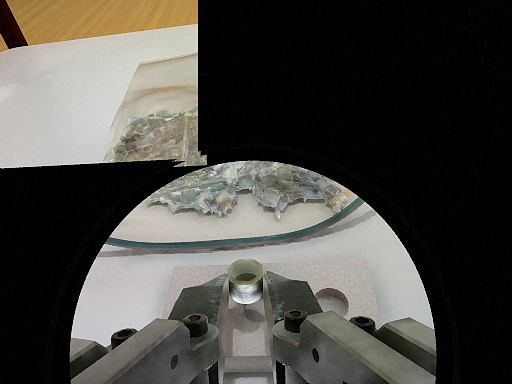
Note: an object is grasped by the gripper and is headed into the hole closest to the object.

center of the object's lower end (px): (247, 292)
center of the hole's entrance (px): (258, 305)
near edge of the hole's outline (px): (262, 321)
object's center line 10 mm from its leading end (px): (245, 274)
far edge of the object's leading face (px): (244, 279)
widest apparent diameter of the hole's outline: 35 px
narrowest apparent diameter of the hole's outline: 32 px
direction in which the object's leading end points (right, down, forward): [0.06, 0.85, 0.52]
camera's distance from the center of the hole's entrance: 16.2 cm
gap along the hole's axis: 16 mm
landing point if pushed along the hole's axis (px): (251, 312)

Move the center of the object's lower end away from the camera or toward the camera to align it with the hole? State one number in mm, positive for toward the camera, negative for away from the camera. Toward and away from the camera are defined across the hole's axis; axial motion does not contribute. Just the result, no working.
-2

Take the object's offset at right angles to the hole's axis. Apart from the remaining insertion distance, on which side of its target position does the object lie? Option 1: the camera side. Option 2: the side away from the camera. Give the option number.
1

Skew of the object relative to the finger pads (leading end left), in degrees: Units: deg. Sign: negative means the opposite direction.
-2.8

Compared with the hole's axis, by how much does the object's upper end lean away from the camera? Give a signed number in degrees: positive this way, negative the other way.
10.8

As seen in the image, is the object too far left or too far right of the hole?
Too far left

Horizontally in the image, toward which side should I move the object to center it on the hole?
The right.
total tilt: 11.6 degrees
